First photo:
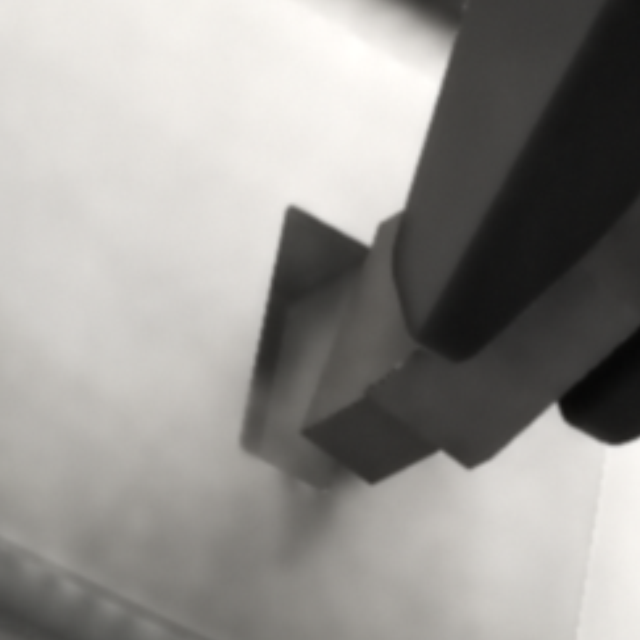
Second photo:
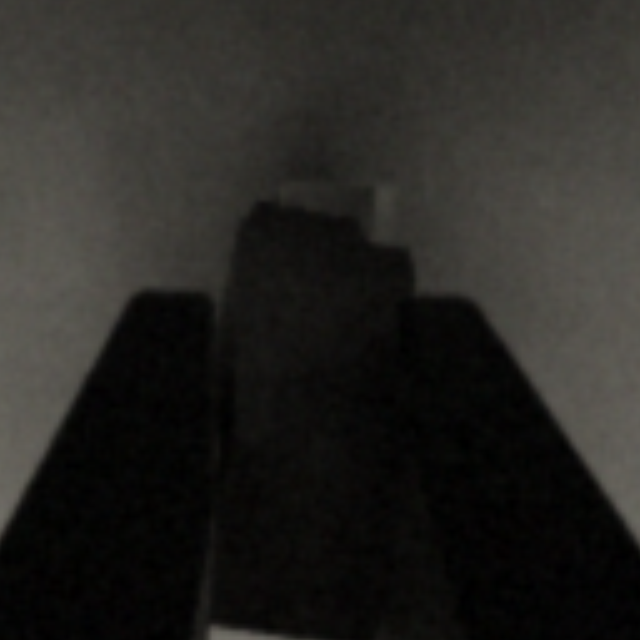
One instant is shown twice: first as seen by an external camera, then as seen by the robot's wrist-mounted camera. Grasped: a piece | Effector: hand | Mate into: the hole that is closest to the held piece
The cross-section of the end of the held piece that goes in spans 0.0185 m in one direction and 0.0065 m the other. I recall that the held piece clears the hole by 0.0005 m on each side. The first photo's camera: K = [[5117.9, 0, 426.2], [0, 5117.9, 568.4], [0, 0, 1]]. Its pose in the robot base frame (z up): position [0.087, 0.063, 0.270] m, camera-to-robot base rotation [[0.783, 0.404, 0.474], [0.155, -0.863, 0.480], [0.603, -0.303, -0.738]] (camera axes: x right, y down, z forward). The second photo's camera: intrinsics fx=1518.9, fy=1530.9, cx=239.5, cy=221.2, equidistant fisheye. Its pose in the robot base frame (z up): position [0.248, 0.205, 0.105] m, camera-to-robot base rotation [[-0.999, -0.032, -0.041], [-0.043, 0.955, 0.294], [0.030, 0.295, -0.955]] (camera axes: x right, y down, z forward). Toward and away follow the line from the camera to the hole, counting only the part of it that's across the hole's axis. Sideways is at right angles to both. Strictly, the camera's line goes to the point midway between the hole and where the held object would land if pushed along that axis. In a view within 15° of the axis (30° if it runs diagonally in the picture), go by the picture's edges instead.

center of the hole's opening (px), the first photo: [308, 347]
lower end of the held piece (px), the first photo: [376, 352]
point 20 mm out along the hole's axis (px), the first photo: [490, 243]
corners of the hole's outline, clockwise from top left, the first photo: [288, 202], [376, 250], [329, 494], [238, 447]
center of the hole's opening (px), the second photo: [329, 331]
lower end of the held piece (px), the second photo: [275, 350]
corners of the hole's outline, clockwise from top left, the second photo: [278, 181], [399, 185], [376, 469], [263, 467]
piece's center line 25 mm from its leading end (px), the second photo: [303, 542]
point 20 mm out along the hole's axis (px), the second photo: [362, 471]
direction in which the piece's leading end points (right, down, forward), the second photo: [-0.03, -0.28, 0.96]
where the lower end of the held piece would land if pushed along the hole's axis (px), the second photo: [273, 333]
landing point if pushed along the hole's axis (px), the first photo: [351, 366]
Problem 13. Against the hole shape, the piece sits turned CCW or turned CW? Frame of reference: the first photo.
CW
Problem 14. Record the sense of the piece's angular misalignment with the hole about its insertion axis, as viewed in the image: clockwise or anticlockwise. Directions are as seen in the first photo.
clockwise
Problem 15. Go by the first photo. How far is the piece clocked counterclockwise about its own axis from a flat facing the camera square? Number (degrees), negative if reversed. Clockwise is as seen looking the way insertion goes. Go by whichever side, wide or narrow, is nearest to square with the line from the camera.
32.5
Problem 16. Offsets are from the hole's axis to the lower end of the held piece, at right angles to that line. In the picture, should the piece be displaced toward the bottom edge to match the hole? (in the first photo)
No
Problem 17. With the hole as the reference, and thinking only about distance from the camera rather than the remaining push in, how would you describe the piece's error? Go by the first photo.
Further from the camera than the target
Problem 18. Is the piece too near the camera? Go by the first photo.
No
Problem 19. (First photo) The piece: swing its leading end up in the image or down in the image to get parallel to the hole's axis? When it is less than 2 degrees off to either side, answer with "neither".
neither
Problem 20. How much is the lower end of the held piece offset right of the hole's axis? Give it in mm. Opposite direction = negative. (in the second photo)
-3.6
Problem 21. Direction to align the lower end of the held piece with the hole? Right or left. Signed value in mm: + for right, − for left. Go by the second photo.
3.6
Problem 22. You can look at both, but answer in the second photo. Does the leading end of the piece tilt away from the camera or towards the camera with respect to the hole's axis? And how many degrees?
away, 0.8 degrees
